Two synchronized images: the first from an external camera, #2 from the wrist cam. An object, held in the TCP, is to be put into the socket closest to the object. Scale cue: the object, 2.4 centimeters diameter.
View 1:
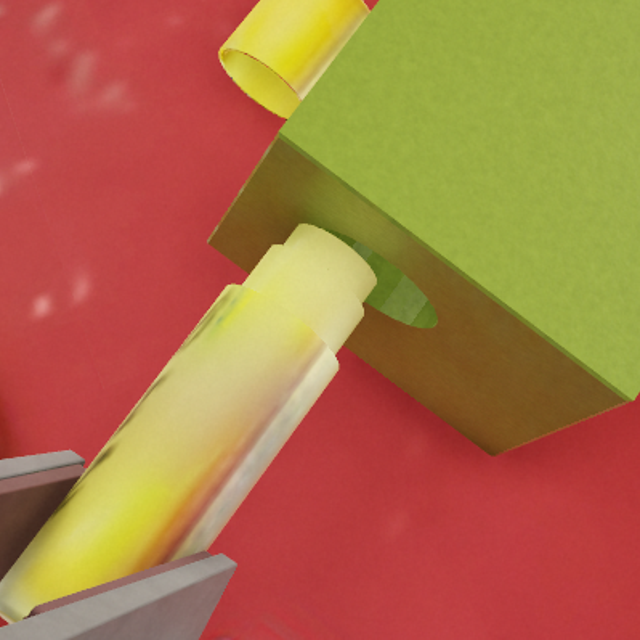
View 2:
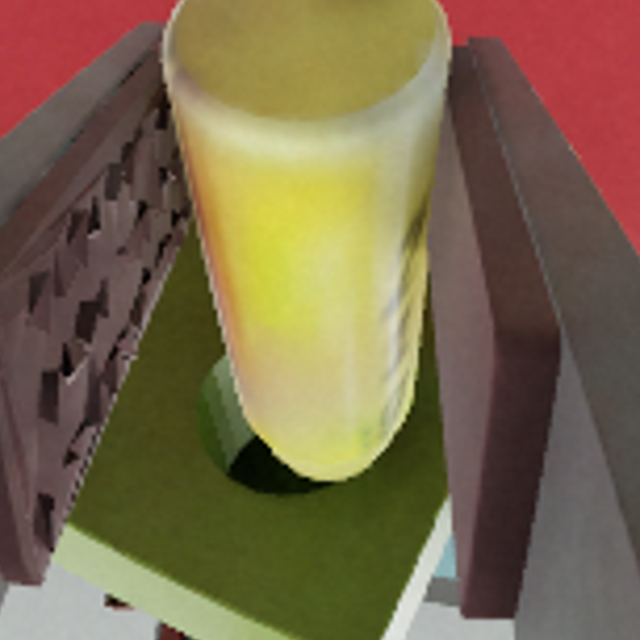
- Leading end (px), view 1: [336, 255]
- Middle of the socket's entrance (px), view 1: [371, 278]
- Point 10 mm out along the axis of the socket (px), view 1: [338, 323]
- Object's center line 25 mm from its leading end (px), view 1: [253, 367]
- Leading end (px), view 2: [328, 428]
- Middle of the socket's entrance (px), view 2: [286, 410]
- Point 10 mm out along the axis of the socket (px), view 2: [281, 382]
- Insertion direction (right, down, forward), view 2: [-0.03, 0.66, 0.75]
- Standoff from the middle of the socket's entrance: 0.4 mm
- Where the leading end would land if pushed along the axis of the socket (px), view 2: [329, 429]
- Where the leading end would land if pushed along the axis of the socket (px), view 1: [338, 253]

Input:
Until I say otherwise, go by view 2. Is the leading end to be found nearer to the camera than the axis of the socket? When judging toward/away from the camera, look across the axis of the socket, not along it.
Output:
Yes

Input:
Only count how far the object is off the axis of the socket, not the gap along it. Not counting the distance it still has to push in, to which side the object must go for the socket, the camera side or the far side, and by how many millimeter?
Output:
To the far side, 4.0 mm.

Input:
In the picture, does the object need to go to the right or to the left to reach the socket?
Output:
It needs to go to the left.

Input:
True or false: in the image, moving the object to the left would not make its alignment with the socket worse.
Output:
True

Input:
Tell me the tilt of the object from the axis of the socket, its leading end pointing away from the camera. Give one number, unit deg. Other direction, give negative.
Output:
0

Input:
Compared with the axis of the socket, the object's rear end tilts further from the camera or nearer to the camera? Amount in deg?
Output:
0°

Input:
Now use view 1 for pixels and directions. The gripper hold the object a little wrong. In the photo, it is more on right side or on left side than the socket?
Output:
Left side

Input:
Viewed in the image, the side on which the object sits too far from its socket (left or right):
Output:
Left
